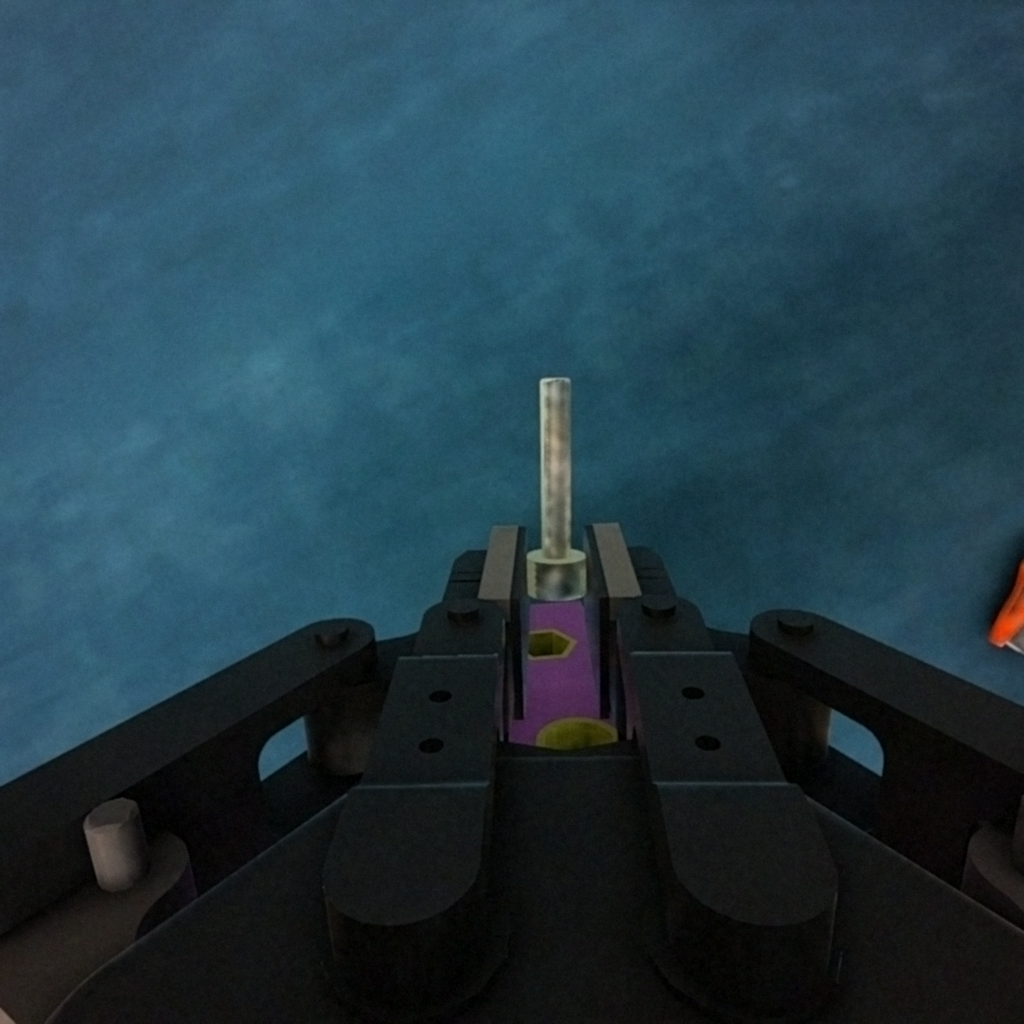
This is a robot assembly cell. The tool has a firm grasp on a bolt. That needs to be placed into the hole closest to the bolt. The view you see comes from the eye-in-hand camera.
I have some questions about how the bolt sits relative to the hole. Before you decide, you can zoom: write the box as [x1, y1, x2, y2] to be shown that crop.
[300, 410, 790, 900]
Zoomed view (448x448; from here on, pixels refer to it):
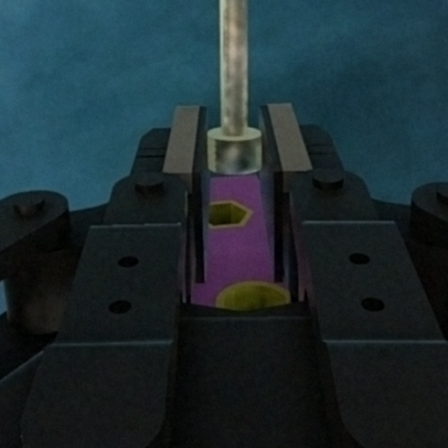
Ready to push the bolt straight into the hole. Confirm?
Not yet. Swing the bolt's tail end 6 deg to the near side, pivoting on its leading end. Move the bolt 4.6 mm right and 5.1 mm to the near side. Then slide it straight in.
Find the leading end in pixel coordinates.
[234, 166]
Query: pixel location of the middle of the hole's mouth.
[255, 303]
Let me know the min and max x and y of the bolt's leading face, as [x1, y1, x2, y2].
[207, 158, 261, 175]
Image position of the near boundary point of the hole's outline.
[256, 323]
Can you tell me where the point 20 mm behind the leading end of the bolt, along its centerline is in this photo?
[233, 75]
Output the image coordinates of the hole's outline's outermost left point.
[223, 302]
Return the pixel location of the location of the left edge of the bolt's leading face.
[207, 166]
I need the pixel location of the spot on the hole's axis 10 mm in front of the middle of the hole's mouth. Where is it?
[255, 264]
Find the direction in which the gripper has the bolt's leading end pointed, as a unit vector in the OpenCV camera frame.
[0.02, 0.98, 0.20]
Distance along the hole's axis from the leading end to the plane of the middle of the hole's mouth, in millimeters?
30.8 mm
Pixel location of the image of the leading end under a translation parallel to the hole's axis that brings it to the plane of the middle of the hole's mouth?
[235, 290]
